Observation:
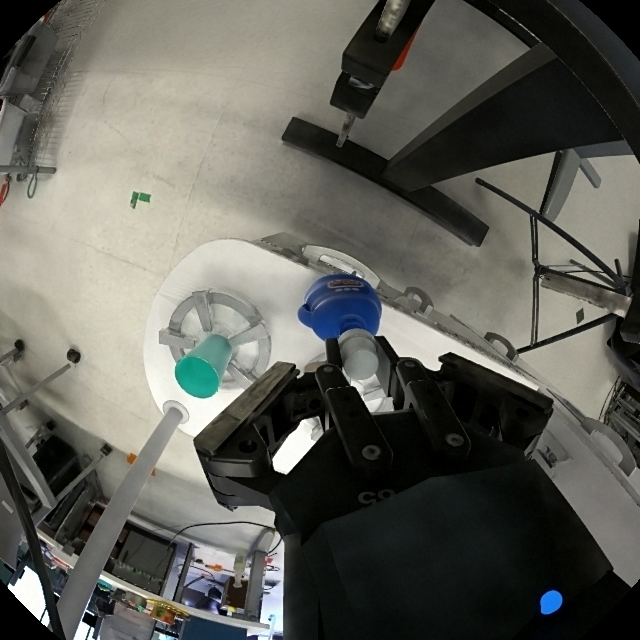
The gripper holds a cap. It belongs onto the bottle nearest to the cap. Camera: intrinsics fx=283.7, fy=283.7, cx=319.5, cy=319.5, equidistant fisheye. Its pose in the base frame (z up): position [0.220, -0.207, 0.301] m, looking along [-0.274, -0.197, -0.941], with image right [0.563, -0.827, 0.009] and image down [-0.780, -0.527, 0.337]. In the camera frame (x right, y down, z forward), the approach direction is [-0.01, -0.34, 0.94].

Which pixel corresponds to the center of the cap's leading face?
[355, 347]
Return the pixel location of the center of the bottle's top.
[352, 334]
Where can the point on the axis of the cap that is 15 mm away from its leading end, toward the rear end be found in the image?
[359, 358]
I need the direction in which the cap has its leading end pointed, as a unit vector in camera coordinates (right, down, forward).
[-0.01, -0.34, 0.94]
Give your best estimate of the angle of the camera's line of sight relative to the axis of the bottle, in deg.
24
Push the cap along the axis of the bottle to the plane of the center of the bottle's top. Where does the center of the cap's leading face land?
[350, 327]
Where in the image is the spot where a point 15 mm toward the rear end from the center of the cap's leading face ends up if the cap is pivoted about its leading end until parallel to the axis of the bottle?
[359, 358]
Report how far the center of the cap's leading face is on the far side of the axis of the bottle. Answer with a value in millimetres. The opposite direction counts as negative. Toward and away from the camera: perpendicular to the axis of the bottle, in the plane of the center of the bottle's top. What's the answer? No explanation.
-5.9
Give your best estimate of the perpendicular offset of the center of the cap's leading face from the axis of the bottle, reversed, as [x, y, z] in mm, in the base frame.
[-3.3, -4.9, 0.0]
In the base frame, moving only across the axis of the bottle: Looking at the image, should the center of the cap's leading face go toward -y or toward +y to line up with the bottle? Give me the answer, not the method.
-y
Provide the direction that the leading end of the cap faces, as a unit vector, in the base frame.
[0.00, 0.00, -1.00]
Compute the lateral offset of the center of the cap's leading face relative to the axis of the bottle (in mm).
5.9
